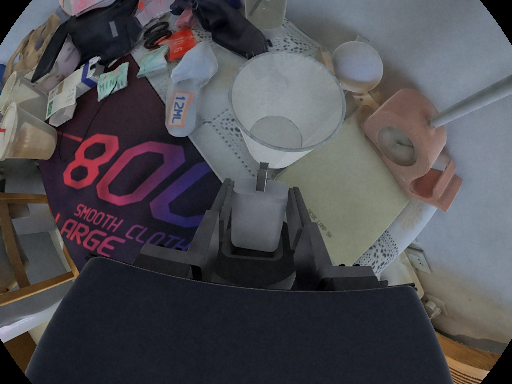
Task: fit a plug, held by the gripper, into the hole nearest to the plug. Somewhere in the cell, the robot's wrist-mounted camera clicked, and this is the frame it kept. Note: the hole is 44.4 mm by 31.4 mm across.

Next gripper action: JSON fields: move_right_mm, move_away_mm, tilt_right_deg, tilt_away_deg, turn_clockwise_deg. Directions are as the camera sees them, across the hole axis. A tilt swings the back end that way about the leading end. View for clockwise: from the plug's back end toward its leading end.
{"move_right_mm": -1.8, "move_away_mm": -1.8, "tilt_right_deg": -1, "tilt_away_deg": -1, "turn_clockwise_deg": -5}

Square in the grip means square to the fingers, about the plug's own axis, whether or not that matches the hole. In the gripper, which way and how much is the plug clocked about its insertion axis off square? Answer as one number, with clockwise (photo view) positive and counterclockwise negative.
5.7°

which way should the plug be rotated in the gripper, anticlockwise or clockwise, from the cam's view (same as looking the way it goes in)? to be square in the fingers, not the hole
anticlockwise

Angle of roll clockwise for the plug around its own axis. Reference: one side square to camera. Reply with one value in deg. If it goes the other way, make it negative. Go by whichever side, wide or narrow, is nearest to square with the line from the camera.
3.2
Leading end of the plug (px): (255, 239)
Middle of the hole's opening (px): (253, 242)
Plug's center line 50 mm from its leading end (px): (260, 191)
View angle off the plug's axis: 45.1°
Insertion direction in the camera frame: [-0.06, 0.84, 0.53]
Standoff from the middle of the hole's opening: 2.2 mm
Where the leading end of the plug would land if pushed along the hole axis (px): (255, 241)
